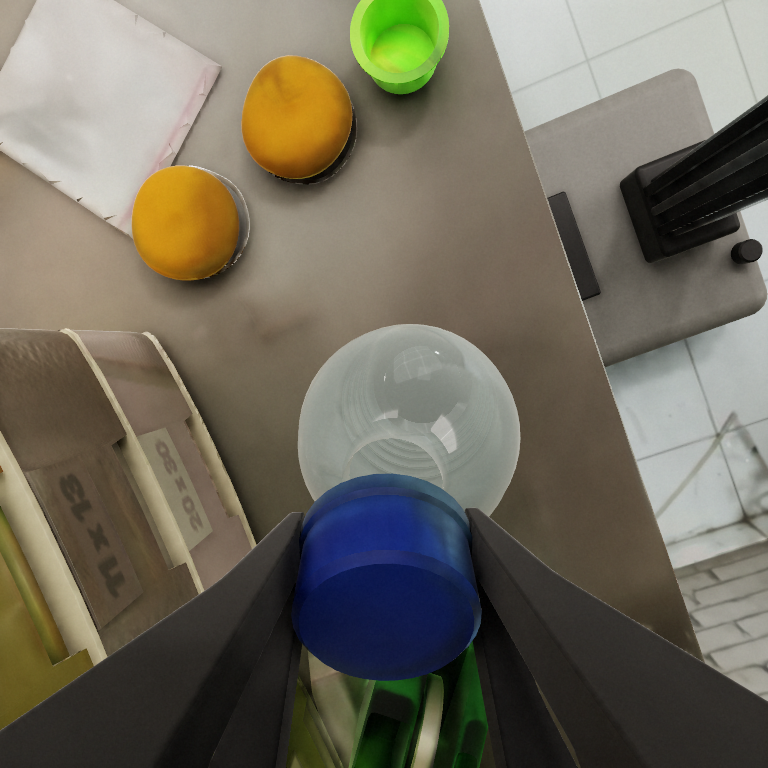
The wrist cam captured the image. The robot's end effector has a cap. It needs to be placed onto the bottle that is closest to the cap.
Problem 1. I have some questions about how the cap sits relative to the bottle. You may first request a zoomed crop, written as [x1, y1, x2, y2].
[250, 370, 550, 670]
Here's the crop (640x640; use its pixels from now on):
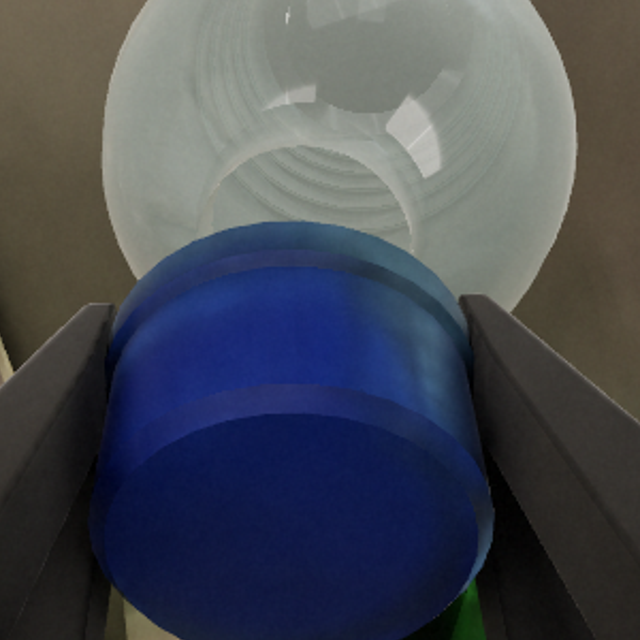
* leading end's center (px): (289, 366)
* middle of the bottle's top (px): (303, 253)
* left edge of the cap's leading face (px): (108, 340)
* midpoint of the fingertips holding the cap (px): (288, 348)
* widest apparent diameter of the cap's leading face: 363 px
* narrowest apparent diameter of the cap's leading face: 269 px
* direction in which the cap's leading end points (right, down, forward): [0.00, -0.47, 0.88]
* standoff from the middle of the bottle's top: 24.9 mm
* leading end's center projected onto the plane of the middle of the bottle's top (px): (309, 285)

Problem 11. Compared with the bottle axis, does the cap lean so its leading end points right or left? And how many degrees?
11° left

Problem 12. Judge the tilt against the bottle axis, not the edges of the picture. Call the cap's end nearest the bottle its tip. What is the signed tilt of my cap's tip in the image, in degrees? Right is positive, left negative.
-11°

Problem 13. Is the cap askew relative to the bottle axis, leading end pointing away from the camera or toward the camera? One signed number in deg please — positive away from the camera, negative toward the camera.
-21

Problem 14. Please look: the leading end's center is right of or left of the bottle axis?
right

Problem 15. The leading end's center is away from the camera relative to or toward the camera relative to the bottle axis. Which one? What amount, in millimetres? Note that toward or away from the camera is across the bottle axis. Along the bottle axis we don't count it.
3.6 mm away

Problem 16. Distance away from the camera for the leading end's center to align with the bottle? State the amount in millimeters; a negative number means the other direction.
-3.6
